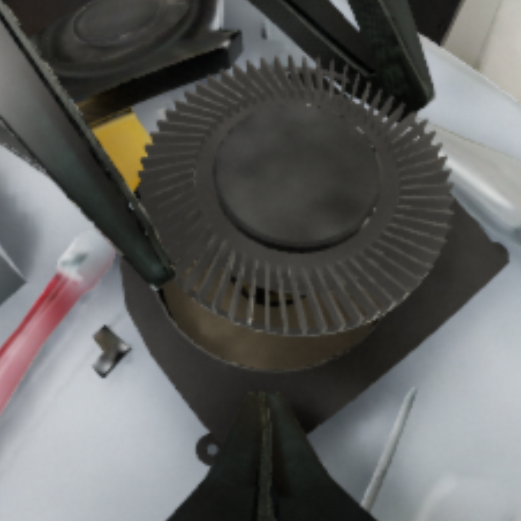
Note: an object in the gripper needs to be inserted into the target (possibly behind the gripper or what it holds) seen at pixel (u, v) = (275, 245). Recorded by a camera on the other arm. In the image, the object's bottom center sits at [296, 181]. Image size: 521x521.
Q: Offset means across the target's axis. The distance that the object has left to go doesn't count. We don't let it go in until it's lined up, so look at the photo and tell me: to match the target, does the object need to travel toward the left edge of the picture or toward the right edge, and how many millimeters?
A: Toward the left edge, 3.8 mm
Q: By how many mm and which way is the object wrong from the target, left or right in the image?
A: 3.8 mm right
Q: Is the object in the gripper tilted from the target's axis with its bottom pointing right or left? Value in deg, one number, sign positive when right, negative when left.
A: -1
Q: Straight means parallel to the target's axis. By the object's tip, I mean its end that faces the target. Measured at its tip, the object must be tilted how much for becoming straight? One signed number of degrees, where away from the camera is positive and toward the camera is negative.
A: -2°
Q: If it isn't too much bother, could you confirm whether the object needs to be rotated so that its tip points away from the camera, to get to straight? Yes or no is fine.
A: No
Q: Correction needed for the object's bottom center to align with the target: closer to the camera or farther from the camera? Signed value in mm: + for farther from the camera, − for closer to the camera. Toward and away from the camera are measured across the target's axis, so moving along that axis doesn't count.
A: 0.1
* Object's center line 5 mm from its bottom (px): [298, 167]
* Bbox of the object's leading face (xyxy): [142, 70, 447, 335]
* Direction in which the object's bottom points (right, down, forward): [0.06, 0.38, 0.92]
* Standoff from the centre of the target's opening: 28.4 mm
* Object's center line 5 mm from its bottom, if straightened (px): [298, 166]
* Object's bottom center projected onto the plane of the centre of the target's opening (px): [291, 246]
